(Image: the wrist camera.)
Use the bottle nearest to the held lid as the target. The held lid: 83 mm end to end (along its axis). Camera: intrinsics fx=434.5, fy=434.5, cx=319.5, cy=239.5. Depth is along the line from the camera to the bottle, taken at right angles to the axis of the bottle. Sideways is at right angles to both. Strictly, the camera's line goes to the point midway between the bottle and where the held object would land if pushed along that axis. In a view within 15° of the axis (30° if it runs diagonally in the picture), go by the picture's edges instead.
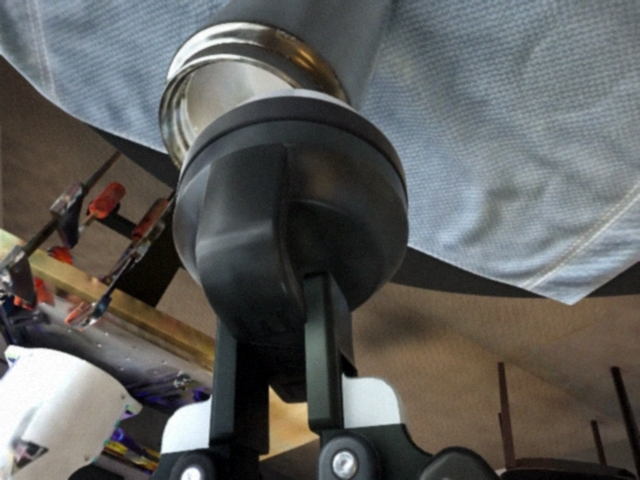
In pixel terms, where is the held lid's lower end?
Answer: (296, 172)
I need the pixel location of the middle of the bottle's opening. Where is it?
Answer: (244, 146)
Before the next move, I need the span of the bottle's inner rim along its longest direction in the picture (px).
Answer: 179
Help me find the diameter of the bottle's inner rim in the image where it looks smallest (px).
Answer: 136
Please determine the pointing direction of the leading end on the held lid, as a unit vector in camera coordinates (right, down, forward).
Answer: [-0.01, -0.68, 0.73]
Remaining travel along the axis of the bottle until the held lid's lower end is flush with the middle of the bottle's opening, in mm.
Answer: 9.6 mm
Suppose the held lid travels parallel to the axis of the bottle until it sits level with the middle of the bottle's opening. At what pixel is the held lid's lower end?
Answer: (301, 158)
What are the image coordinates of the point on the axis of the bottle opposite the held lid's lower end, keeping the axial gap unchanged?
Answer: (236, 159)
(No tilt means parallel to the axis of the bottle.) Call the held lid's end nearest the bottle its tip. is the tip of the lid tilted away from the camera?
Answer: yes
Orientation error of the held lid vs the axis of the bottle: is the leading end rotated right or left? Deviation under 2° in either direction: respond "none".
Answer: Left
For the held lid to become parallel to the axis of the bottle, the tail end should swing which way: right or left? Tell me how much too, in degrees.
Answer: 10.4° left
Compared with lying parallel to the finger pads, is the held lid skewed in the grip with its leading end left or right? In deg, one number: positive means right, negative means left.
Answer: -0.6
